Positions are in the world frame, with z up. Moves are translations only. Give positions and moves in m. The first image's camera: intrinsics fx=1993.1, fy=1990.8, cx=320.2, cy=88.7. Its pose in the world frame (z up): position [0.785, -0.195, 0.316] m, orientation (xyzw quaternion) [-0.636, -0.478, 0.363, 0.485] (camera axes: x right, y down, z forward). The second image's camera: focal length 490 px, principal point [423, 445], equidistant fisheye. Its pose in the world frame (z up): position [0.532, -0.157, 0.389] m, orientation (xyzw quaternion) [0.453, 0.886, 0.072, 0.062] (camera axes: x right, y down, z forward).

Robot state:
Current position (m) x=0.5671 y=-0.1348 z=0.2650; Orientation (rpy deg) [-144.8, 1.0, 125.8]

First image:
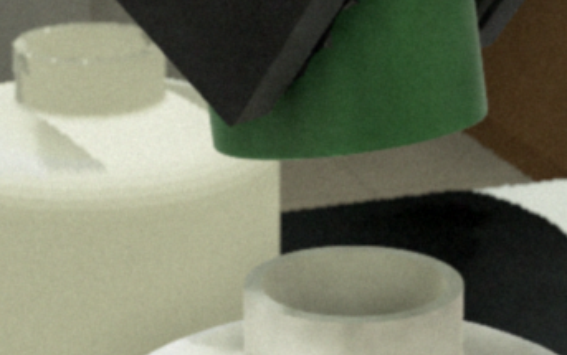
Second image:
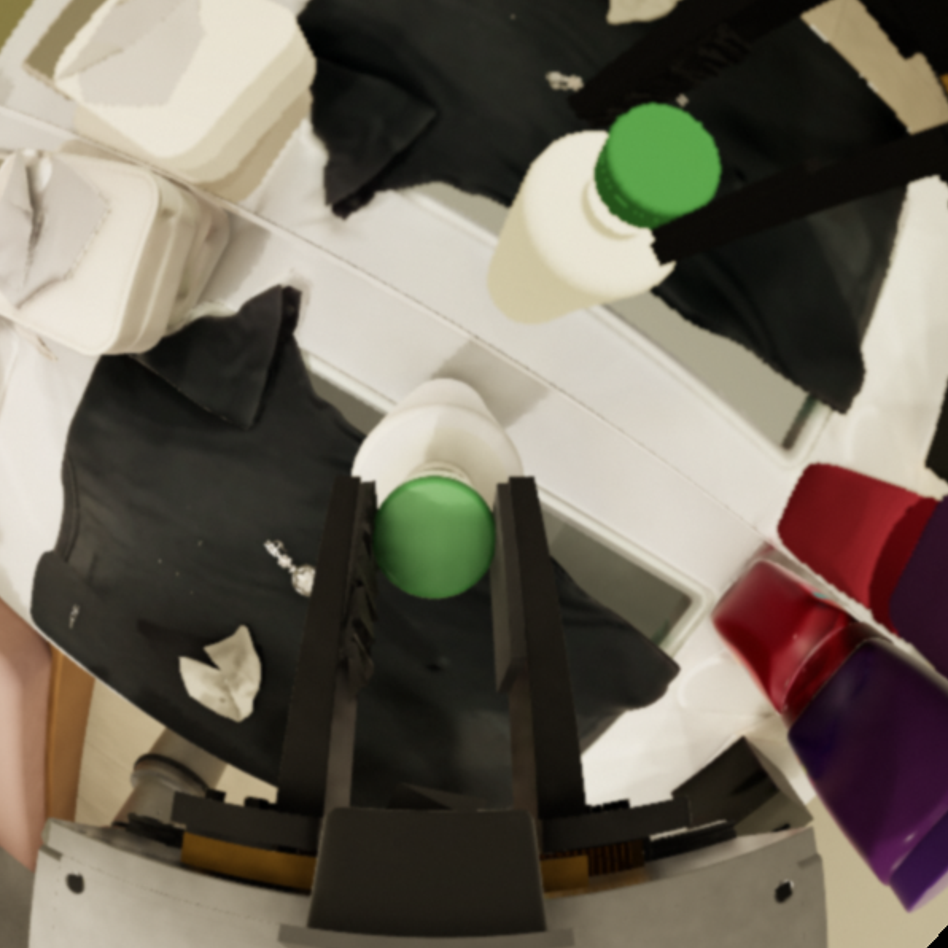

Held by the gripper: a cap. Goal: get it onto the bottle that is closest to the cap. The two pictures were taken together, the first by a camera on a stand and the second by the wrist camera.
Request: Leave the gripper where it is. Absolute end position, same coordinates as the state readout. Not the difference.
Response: x=0.5671 y=-0.1348 z=0.2650

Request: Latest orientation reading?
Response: [-144.8, 1.0, 125.8]

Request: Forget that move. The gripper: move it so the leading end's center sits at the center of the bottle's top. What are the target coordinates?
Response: x=0.5670 y=-0.1343 z=0.2462
